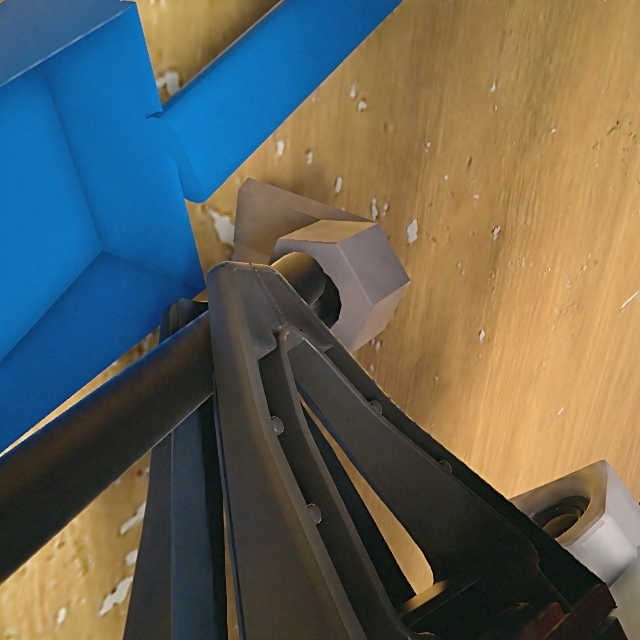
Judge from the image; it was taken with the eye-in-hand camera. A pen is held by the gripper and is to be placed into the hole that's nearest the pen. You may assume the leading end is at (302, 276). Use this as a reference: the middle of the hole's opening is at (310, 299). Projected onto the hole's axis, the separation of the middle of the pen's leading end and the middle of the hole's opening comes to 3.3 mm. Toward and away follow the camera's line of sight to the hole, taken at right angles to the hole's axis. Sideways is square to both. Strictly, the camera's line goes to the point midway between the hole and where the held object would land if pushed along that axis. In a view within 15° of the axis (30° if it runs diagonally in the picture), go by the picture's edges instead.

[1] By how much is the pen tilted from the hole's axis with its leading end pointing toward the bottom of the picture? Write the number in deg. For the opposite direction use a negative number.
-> -6
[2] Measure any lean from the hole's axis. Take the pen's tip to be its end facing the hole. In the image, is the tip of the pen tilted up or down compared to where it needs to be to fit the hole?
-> up
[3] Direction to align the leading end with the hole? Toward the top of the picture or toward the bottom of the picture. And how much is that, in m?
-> Down, 0.0050 m
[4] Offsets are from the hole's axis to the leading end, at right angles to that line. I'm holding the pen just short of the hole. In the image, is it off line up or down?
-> up
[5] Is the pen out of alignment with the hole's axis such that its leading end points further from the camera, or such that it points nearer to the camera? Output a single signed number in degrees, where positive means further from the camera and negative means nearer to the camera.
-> 6
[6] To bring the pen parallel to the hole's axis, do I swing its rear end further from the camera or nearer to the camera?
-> Further
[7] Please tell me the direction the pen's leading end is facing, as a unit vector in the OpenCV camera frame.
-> [0.38, -0.37, 0.85]
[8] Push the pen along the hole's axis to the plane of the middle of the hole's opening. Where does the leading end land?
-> (311, 271)
